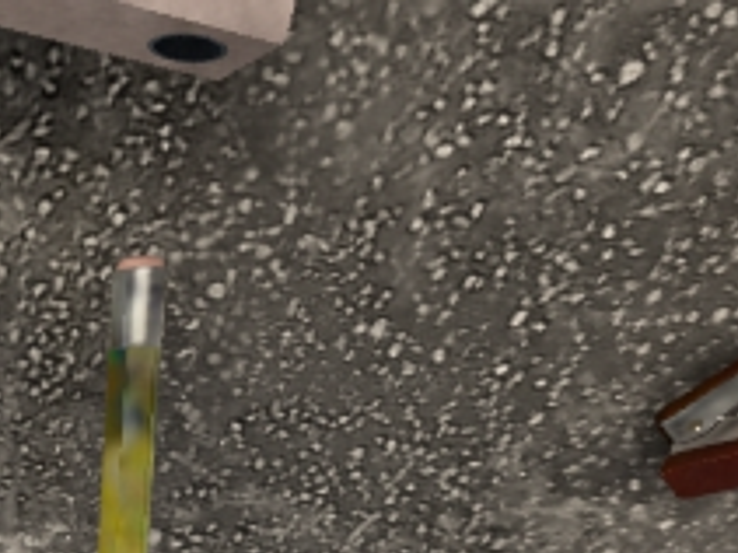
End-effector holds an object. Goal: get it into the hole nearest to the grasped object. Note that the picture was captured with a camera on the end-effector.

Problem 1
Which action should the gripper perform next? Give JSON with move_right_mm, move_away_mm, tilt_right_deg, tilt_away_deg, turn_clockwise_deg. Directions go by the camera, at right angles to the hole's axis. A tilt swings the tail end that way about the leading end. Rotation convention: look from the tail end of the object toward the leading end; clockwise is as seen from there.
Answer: {"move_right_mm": 0.4, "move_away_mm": -4.4, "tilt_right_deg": -10, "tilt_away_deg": 1, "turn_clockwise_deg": 0}

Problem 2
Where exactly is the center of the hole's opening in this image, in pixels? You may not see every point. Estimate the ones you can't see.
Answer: (187, 48)

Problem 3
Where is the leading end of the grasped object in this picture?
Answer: (137, 259)

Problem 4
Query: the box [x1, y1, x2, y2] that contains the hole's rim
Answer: [153, 35, 222, 61]

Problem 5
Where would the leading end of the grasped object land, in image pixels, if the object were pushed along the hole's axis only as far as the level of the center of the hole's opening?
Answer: (181, 60)

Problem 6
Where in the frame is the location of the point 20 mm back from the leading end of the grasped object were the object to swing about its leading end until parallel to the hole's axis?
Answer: (104, 411)
